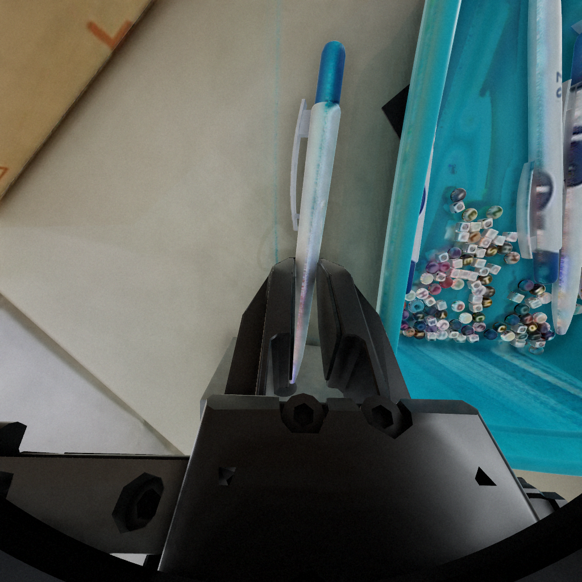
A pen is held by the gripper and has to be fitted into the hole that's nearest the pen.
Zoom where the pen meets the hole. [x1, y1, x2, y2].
[240, 320, 340, 420]
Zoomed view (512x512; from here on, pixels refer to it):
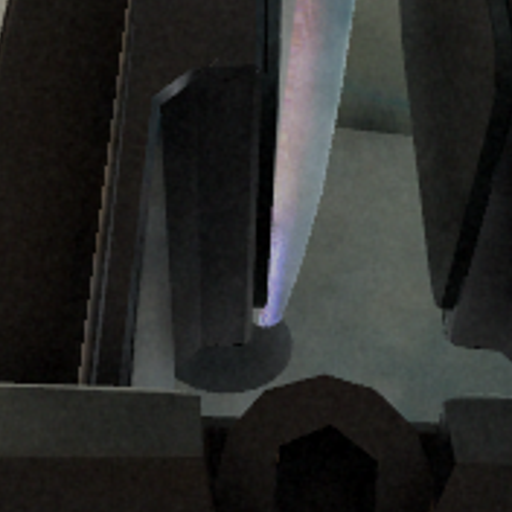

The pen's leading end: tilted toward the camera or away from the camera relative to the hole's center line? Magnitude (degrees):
Toward, 0.3°

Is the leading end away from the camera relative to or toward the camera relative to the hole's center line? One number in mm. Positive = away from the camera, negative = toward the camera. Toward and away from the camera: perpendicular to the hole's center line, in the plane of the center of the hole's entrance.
4

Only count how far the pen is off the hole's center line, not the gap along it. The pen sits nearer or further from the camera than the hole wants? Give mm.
Further, 4 mm.
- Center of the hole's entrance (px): (220, 338)
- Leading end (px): (263, 318)
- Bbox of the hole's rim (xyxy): [148, 289, 292, 393]
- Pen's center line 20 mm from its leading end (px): (284, 154)
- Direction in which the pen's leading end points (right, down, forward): [-0.10, 0.95, 0.30]

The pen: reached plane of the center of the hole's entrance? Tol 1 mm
Yes
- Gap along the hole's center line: 0 mm
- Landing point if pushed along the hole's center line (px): (263, 318)
